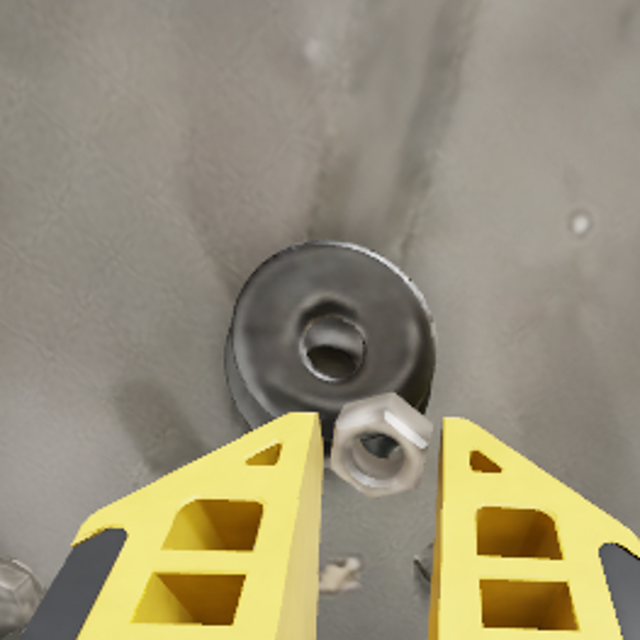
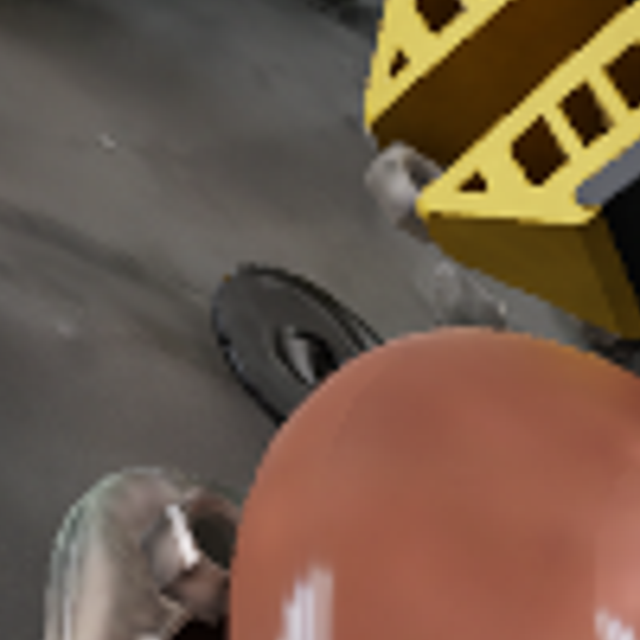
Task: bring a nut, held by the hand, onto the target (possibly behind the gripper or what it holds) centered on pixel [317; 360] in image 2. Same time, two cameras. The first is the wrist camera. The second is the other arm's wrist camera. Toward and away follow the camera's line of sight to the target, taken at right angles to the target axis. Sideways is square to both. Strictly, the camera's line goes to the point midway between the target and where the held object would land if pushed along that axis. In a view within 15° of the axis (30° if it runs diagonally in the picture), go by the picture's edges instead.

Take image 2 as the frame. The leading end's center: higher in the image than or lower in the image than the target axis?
higher

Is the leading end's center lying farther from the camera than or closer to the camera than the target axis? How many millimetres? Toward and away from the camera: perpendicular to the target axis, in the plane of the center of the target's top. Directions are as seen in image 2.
farther, 14.3 mm
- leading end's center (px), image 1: (385,436)
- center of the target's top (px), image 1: (332,349)
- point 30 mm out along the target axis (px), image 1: (294,399)
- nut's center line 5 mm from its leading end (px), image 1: (379,451)
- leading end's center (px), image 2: (400,203)
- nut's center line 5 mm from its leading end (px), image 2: (418,188)
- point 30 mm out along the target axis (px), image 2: (407,270)
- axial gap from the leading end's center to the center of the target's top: 31.2 mm
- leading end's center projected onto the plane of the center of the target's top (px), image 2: (311,297)
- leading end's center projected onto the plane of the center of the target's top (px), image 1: (407,377)

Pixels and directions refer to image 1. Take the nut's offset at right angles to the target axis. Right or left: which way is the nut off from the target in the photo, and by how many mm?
Right, 16.4 mm

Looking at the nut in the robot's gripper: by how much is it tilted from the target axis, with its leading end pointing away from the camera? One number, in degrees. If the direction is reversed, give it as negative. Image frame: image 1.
-6
